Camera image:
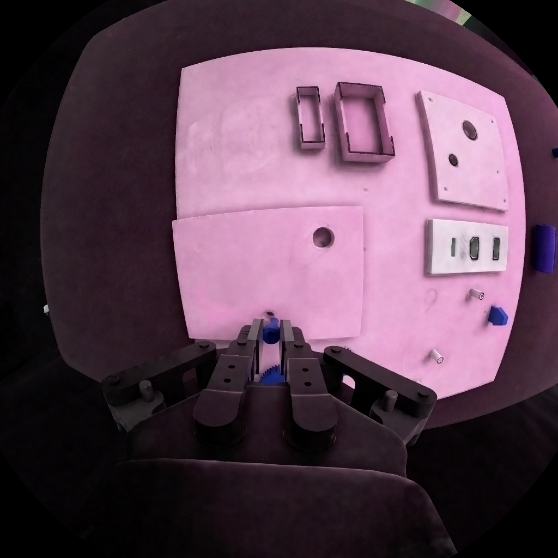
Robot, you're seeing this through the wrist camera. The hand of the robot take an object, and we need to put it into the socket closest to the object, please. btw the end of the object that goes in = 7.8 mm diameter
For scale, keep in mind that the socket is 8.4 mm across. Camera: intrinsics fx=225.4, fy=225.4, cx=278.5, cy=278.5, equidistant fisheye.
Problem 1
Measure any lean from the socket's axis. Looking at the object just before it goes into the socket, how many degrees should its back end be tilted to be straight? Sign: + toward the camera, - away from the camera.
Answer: -3°

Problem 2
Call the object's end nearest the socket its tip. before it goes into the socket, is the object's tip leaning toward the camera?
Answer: no

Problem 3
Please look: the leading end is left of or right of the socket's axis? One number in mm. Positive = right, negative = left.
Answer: +5

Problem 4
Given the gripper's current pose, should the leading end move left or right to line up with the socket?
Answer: left
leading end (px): [274, 322]
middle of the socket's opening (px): [269, 316]
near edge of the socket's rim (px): [270, 311]
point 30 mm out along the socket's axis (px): [263, 333]
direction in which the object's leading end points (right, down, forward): [0.07, -0.17, 0.98]
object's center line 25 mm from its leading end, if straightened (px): [270, 337]
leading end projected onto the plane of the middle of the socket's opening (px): [274, 319]
